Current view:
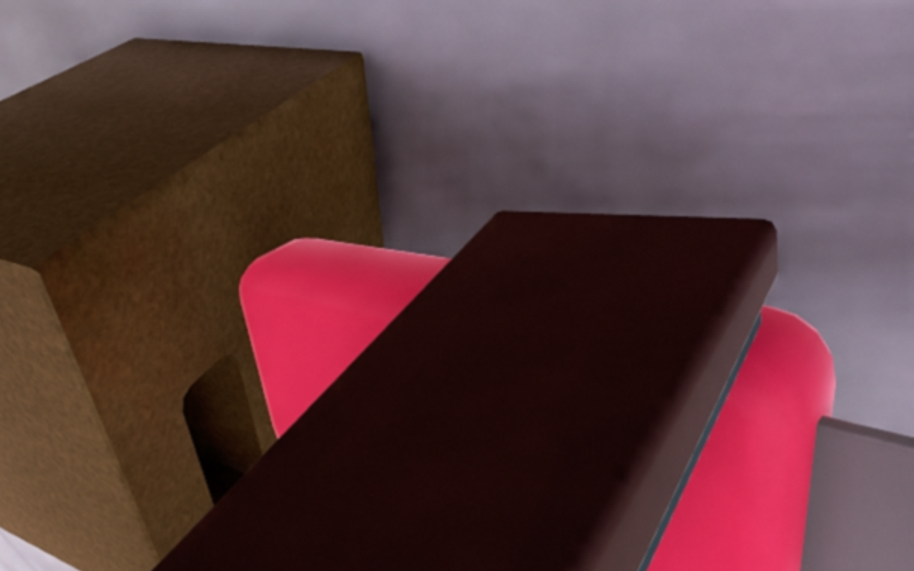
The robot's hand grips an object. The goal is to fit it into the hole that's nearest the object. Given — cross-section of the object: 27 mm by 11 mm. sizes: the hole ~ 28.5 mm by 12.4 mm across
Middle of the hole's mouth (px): [228, 443]
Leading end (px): [281, 346]
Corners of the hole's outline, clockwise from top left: [177, 397], [233, 346], [269, 481], [223, 533]
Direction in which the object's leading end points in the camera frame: [-0.71, -0.21, 0.67]
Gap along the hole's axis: 1.65 cm
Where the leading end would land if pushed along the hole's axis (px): [181, 317]
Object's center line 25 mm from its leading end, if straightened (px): [470, 401]
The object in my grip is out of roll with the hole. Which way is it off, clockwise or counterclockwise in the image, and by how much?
Clockwise, by 6°.
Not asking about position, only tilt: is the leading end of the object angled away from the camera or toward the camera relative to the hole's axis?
Away
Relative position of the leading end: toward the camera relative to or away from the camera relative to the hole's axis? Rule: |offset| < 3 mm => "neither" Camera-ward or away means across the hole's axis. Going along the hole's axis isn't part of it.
Toward
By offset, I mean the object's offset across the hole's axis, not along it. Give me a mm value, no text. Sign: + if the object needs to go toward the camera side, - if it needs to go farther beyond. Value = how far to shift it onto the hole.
-19.7
